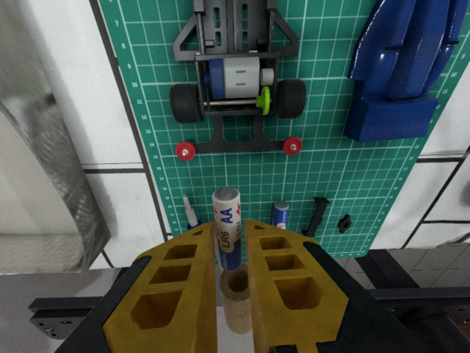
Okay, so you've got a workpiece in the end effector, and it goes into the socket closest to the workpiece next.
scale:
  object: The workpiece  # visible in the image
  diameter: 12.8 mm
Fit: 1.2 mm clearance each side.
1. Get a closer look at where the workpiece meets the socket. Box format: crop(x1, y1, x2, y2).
crop(140, 170, 300, 330)
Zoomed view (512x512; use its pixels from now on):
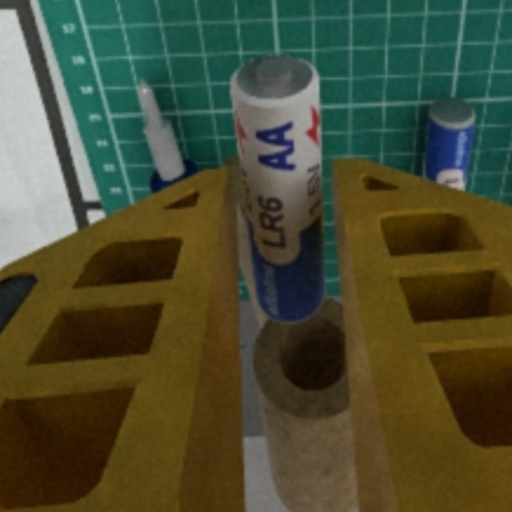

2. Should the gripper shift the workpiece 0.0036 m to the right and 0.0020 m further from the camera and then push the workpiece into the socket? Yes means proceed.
Yes. It's already straight, so go ahead.

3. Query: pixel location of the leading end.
[291, 294]

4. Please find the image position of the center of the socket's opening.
[313, 352]

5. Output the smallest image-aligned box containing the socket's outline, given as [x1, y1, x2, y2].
[278, 317, 349, 390]

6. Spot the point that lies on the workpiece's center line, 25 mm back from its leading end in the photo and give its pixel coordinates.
[283, 197]

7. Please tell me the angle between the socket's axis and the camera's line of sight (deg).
29

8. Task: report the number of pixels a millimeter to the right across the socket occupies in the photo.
4.7

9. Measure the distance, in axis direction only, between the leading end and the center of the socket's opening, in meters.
0.0233

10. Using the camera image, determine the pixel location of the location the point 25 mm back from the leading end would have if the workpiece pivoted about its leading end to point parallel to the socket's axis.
[282, 199]

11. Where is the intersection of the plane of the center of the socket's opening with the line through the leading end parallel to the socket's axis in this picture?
[297, 363]
